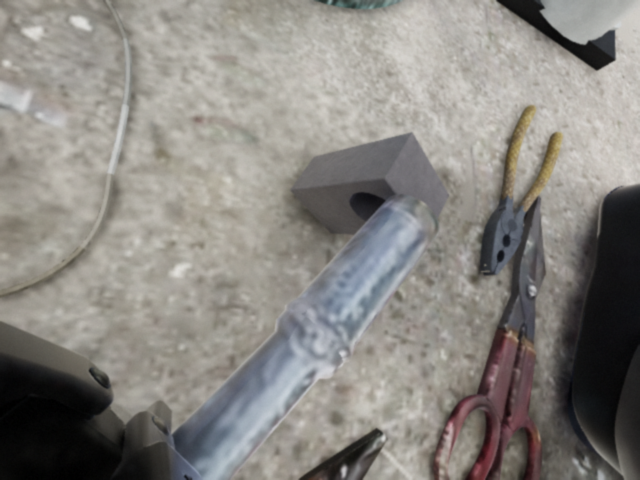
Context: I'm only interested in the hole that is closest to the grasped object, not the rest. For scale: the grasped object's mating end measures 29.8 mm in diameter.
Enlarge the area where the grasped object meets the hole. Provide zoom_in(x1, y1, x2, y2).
zoom_in(230, 120, 590, 480)
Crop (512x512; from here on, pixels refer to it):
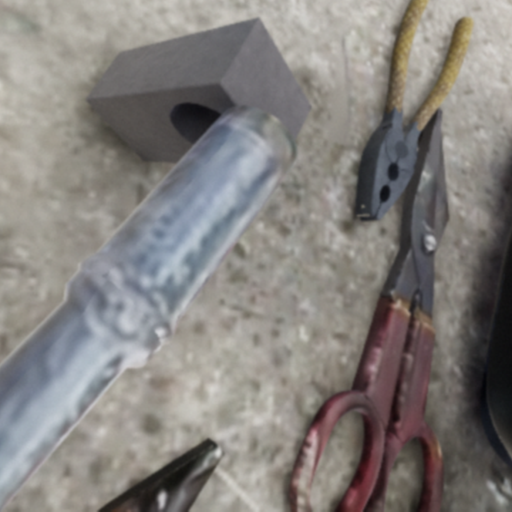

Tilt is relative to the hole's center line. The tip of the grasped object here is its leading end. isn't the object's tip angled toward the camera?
no

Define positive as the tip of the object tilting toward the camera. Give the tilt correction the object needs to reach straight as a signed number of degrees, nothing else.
8

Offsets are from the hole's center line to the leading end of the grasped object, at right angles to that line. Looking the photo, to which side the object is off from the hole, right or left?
Right

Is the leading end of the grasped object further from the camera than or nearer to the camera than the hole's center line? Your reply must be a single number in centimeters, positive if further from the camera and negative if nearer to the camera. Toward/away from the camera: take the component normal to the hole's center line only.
-1.62

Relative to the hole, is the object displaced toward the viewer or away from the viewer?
Toward the viewer

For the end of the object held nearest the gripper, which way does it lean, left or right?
left
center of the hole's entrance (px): (205, 130)
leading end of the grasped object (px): (256, 141)
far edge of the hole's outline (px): (197, 147)
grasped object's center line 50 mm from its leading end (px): (171, 245)
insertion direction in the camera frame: [0.50, -0.79, 0.35]
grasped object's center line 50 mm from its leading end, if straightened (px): (189, 267)
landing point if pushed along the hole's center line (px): (260, 132)
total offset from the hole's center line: 2.41 cm
